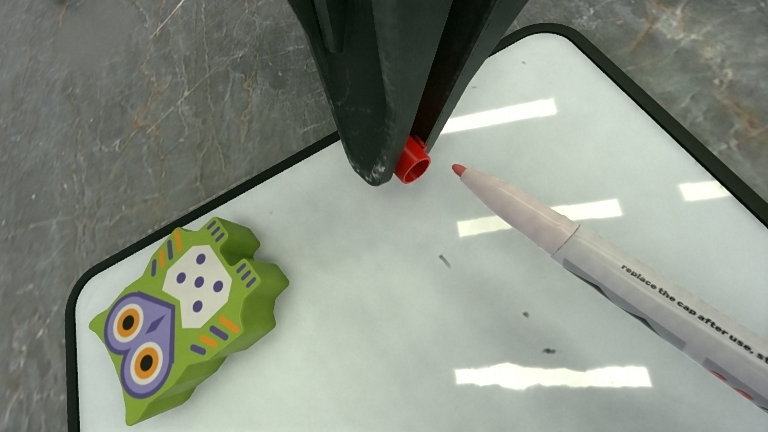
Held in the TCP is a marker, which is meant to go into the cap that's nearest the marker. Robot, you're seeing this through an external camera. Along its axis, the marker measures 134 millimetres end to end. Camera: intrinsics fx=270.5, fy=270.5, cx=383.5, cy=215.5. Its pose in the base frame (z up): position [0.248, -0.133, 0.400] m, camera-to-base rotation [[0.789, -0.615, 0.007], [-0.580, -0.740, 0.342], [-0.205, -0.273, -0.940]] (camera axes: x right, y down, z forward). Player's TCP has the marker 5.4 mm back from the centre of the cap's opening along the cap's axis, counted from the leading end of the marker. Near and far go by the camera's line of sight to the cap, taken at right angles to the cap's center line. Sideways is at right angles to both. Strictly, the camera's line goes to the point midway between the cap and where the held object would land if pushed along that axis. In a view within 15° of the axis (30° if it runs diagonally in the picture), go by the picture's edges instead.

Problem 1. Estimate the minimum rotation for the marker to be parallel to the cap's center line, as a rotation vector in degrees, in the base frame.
[6, 0, -9]
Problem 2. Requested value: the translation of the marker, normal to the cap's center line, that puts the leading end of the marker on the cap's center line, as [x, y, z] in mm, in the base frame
[-8.5, 0.0, -0.2]
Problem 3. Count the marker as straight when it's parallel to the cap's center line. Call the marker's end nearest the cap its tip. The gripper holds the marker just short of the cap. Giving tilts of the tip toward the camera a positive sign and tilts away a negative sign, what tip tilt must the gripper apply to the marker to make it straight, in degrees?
+3.0°
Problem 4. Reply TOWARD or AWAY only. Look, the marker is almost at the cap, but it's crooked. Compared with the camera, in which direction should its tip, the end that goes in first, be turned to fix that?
TOWARD
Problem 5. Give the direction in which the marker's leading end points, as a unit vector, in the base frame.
[-0.16, 0.98, -0.08]
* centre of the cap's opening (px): (416, 171)
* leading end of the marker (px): (452, 165)
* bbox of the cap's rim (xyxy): [404, 159, 428, 182]
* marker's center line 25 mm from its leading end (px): (533, 220)
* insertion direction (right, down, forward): [-0.58, -0.74, 0.33]
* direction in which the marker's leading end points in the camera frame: [-0.68, -0.61, 0.41]
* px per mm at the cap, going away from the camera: 1.3
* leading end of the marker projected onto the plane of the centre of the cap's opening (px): (440, 152)
